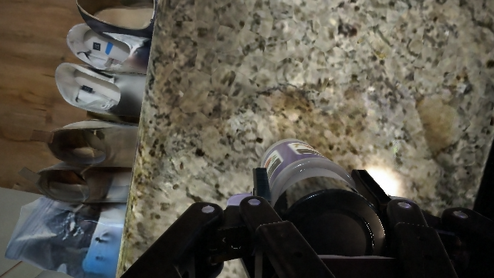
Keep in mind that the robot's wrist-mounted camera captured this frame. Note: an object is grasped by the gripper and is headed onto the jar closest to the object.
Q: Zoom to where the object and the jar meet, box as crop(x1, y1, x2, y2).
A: crop(220, 88, 410, 278)
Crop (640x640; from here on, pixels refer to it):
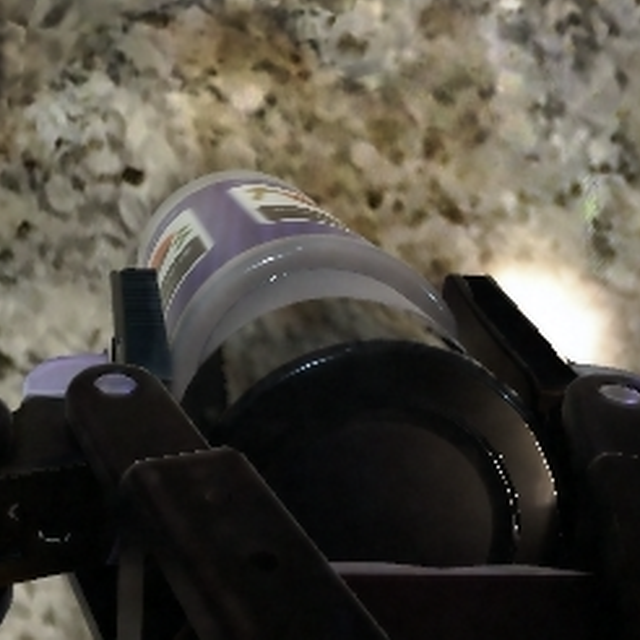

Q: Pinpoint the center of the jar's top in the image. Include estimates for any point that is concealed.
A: (353,439)

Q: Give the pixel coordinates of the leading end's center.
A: (332,458)

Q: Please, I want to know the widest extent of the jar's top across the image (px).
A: 287

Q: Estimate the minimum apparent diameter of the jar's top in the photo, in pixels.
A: 268

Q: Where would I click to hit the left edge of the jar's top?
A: (209,440)

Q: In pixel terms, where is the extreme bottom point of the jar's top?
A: (348,574)

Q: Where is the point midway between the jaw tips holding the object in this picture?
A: (291,322)

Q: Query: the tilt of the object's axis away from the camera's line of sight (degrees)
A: 25

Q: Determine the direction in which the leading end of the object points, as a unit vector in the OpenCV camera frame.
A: [-0.01, -0.11, 0.99]

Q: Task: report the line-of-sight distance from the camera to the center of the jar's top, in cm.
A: 14.9 cm

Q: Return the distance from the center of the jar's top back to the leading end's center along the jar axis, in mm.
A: 0.4

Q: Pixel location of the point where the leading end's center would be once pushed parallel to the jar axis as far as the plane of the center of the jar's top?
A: (332,457)

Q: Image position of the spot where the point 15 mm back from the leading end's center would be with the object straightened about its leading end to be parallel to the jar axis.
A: (363,508)

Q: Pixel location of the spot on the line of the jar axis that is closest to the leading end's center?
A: (353,440)

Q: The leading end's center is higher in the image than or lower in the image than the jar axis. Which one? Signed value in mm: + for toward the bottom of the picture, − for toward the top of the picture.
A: 2.5
